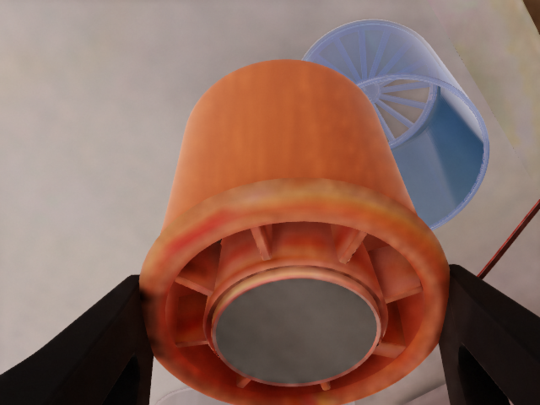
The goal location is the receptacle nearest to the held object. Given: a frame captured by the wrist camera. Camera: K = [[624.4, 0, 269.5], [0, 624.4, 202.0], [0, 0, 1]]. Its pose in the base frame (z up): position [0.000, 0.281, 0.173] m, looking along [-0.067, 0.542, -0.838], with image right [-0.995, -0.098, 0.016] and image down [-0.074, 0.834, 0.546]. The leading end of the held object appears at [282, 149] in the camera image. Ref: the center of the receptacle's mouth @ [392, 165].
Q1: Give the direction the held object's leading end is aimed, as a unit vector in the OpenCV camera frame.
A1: [-0.03, -0.62, 0.78]

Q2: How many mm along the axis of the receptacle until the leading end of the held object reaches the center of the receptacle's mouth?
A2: 19.3 mm

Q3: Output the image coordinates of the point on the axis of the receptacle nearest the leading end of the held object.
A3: [405, 201]

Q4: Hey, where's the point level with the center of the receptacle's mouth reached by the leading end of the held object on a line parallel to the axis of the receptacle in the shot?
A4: [280, 116]

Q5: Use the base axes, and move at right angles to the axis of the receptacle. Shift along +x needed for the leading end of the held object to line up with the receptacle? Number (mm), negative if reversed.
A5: -34.1

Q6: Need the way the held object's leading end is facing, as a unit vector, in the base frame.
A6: [0.02, -0.10, -1.00]

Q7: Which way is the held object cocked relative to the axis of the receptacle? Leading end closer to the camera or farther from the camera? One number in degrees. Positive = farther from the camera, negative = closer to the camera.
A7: -6

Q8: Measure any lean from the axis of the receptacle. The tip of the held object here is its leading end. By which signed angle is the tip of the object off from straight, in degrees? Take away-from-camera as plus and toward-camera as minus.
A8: -6°

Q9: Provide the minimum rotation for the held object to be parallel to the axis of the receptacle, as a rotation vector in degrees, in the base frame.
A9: [5, 1, 0]

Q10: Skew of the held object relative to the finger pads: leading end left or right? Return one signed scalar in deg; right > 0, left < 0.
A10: -1

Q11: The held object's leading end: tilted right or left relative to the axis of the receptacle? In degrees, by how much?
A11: Right, 1°

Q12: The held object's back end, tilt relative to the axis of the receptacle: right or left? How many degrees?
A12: Left, 1°

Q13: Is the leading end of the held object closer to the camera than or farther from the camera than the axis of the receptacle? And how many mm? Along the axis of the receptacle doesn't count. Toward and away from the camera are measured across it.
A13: Closer, 23.8 mm

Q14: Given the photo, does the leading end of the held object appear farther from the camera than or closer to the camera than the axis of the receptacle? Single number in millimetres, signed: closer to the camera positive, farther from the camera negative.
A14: 23.8
